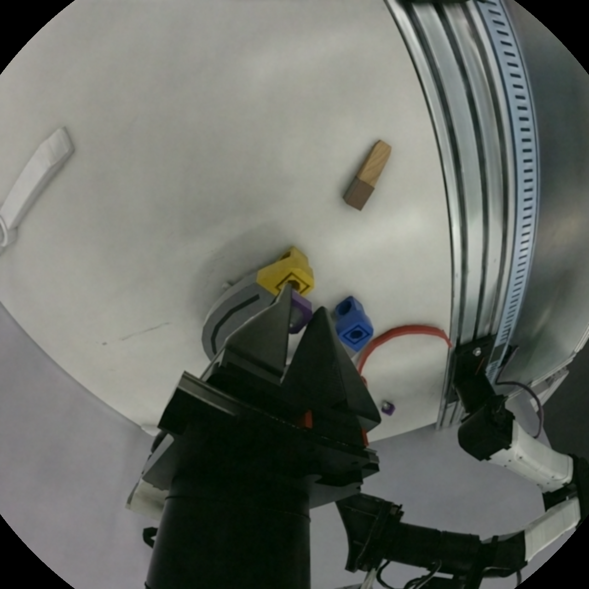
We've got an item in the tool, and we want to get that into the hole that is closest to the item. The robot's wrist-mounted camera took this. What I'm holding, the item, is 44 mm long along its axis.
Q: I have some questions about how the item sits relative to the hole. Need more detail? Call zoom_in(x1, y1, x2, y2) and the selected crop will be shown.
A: zoom_in(260, 240, 360, 340)
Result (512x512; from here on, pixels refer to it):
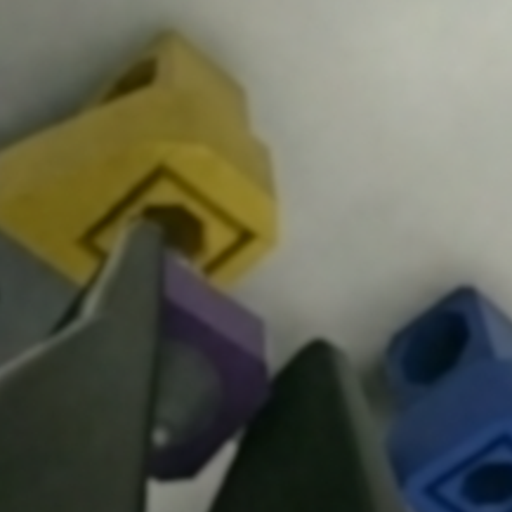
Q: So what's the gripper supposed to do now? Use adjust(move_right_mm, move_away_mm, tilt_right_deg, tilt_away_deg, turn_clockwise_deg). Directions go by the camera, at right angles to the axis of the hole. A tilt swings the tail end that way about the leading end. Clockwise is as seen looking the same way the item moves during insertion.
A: adjust(-0.6, 6.8, 3, 12, 0)
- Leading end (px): (170, 264)
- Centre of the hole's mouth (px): (165, 239)
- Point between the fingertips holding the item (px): (160, 361)
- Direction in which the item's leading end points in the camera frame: [0.03, -0.44, 0.90]
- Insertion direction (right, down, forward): [-0.02, -0.62, 0.79]
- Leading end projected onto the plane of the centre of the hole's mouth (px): (168, 202)
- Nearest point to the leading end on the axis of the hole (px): (166, 303)
